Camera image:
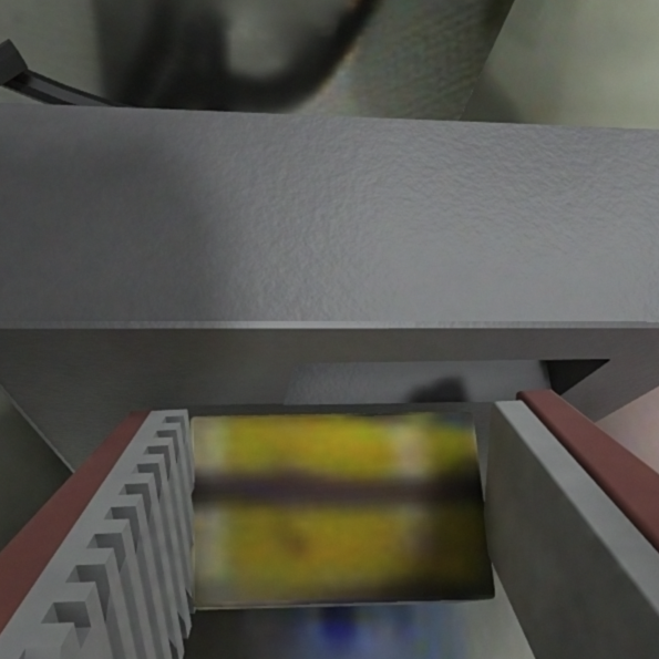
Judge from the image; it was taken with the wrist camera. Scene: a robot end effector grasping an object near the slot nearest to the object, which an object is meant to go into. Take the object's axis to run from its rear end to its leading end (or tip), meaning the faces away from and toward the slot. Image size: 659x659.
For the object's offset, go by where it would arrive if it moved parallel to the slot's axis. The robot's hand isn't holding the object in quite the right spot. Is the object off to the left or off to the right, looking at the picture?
It's off to the left.

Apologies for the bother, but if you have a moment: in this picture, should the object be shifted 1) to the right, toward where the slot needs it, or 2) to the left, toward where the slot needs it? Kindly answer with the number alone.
1
